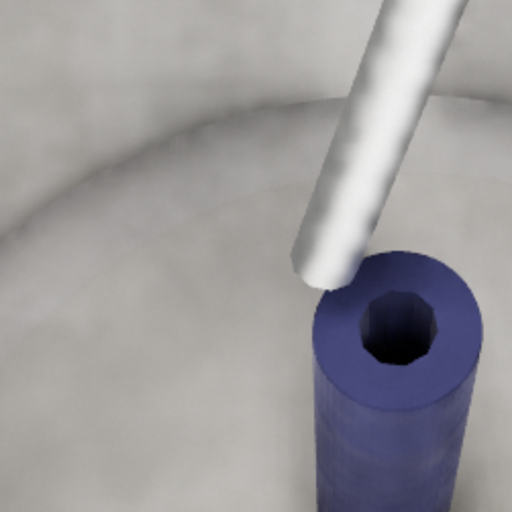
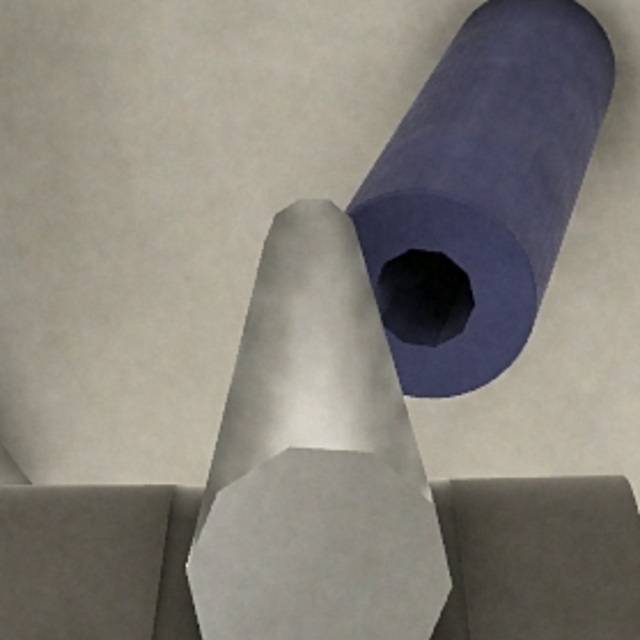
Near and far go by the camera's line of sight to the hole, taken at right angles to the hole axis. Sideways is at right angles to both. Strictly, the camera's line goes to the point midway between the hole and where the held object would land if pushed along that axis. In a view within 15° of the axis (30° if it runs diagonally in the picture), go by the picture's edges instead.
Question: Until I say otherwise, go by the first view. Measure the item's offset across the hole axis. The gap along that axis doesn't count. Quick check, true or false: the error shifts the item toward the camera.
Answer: False
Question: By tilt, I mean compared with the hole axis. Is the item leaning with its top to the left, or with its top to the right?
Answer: Top to the right
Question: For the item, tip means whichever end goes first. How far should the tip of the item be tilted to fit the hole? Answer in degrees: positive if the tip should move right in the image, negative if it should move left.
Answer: +14°
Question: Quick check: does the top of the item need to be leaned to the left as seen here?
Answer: Yes.
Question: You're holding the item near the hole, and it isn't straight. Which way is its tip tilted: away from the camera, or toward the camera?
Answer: toward
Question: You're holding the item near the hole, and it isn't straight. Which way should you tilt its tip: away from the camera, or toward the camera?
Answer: away
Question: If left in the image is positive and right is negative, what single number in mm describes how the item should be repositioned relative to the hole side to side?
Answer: -6.3 mm
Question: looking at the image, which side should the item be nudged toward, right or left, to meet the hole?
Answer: right
